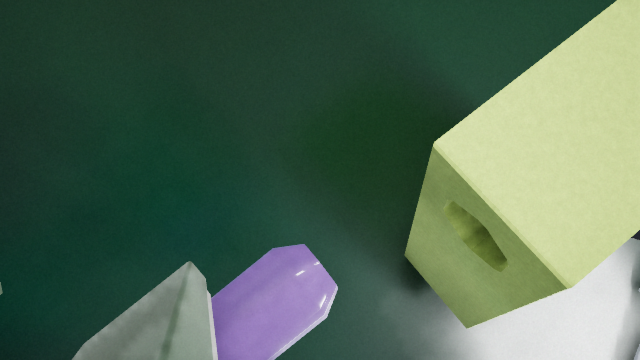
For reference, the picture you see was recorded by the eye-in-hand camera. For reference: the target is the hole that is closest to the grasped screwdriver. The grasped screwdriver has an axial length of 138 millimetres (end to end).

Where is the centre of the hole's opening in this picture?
(474, 235)
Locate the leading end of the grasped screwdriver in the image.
(321, 266)
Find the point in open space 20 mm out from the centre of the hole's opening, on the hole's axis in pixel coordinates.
(393, 301)
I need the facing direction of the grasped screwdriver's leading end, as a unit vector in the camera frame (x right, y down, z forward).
[0.78, -0.61, 0.14]
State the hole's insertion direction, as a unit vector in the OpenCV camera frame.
[0.79, -0.60, 0.13]
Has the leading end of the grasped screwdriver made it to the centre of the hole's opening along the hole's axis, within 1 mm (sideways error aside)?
no
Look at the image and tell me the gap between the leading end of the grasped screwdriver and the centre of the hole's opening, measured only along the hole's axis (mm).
27 mm
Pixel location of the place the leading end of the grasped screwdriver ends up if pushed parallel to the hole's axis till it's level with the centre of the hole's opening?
(431, 179)
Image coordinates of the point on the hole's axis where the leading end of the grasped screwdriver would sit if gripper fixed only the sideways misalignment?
(365, 324)
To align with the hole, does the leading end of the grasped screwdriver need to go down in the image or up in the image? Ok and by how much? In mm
down, 13 mm
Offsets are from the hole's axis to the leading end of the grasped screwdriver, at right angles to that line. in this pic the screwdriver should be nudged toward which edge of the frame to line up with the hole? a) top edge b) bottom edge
b
